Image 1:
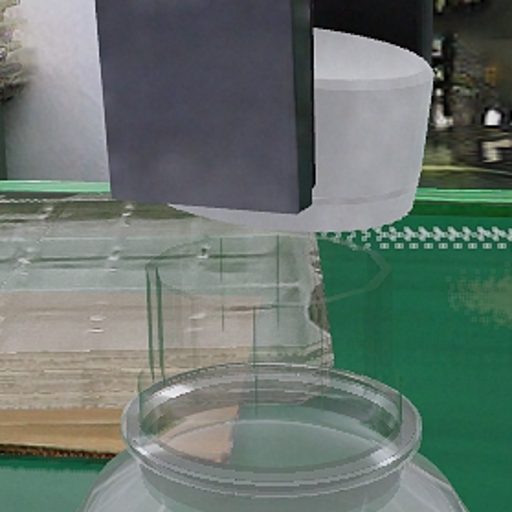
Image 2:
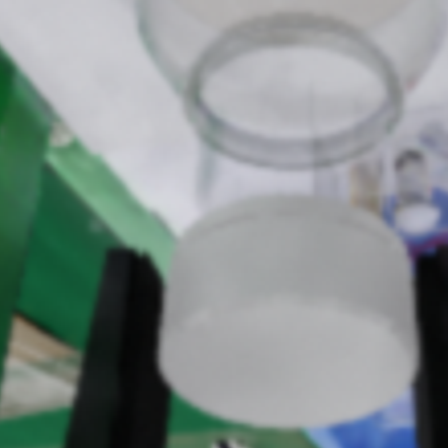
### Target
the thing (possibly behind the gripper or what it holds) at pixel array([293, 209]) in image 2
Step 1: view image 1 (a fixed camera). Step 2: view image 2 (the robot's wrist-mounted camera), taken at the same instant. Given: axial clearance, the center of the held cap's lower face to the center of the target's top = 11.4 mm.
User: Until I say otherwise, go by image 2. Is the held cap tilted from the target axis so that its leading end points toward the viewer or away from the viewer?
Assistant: Away
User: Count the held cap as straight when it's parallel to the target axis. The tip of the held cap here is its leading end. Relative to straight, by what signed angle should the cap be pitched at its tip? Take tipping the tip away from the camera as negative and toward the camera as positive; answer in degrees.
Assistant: +8.0°
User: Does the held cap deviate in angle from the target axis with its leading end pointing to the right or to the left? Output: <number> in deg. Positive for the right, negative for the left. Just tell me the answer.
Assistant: 1.0
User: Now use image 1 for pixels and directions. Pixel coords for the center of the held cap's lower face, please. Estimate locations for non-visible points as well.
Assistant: [267, 183]
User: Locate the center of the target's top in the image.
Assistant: [266, 266]
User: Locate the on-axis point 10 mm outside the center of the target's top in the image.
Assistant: [265, 195]
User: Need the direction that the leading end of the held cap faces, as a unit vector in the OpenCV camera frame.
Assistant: [-0.08, 0.95, 0.29]
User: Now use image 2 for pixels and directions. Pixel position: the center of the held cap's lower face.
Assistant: [290, 269]
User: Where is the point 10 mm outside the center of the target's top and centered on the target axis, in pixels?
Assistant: [294, 262]
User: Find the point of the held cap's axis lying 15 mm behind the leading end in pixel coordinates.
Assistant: [289, 352]
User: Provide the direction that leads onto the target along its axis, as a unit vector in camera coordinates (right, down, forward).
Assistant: [-0.01, -0.82, 0.57]
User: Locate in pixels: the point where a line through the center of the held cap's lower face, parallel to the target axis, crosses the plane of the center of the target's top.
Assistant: [290, 209]
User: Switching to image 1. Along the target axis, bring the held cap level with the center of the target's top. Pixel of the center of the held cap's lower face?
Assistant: [268, 265]
